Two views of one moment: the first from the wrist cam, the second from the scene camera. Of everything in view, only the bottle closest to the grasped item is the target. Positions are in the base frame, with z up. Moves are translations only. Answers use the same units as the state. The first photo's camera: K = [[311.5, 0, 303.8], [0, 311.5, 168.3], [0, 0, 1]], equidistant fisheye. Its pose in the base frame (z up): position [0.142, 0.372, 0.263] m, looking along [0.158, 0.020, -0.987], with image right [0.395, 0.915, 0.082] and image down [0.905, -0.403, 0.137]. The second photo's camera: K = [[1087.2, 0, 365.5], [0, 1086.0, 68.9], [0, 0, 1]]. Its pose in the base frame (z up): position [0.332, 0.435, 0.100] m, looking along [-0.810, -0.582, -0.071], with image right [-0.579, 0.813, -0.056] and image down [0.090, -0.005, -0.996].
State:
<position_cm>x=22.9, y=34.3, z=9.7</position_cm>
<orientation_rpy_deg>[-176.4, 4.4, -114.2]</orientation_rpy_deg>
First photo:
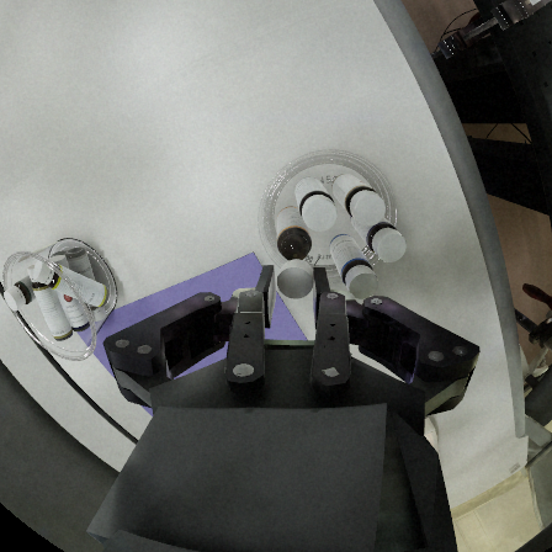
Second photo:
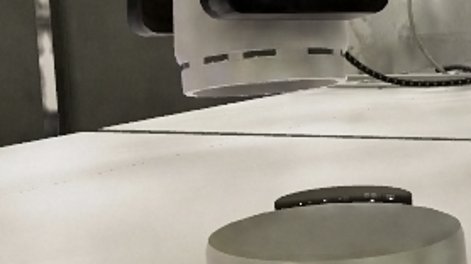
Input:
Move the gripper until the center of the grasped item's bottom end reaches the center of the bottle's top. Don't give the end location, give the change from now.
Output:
x=-1.0, y=0.4, z=-1.6
